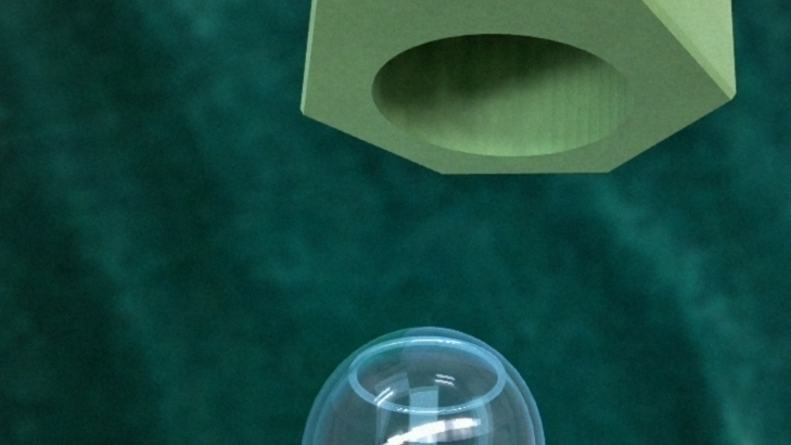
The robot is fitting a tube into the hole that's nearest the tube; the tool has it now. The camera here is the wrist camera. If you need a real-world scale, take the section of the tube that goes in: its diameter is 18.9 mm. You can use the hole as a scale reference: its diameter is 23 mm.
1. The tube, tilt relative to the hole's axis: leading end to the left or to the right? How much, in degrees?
3° left

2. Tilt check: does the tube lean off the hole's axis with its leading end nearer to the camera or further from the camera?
further

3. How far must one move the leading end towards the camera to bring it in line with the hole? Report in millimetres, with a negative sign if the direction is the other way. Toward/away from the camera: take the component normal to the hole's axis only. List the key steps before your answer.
Leading end at (429, 343), hole at (500, 107)
Gap along the axis ≈ 20.9 mm
Pushed straight in, it lands at (446, 129)
Its miss has a component of 25.2 px further from the camera
Scale that way ≈ 4.6 px/mm
Offset = 25.2 / 4.6 = 5.5 mm
Answer: 5.5
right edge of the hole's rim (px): (628, 117)
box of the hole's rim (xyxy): [372, 33, 633, 156]
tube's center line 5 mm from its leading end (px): (427, 395)
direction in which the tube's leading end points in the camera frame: [-0.01, -0.75, 0.66]
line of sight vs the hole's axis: 63°
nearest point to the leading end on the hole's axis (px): (487, 343)
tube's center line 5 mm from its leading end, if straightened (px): (424, 400)
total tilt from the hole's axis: 27°
